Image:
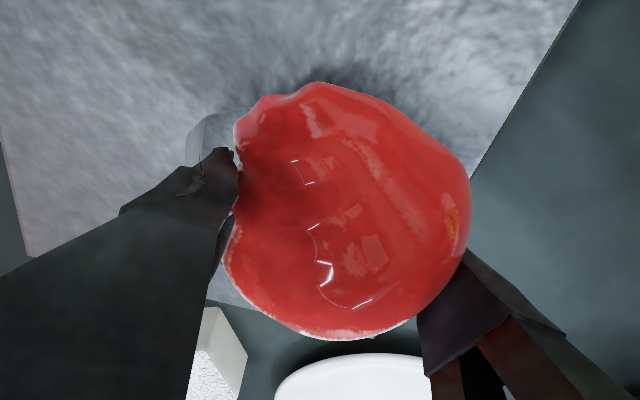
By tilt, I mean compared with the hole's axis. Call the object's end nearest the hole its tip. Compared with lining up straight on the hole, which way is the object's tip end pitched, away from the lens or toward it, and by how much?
Toward the lens, 4°
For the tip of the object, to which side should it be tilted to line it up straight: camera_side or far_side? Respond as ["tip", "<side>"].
["tip", "far_side"]
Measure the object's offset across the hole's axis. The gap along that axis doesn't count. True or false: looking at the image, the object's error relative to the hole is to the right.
True
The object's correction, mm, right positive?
-14.1 mm
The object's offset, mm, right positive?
14.1 mm
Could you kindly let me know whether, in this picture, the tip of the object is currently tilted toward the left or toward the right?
The tip is tilted toward the left.
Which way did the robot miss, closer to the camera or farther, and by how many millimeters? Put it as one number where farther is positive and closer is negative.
-18.3 mm
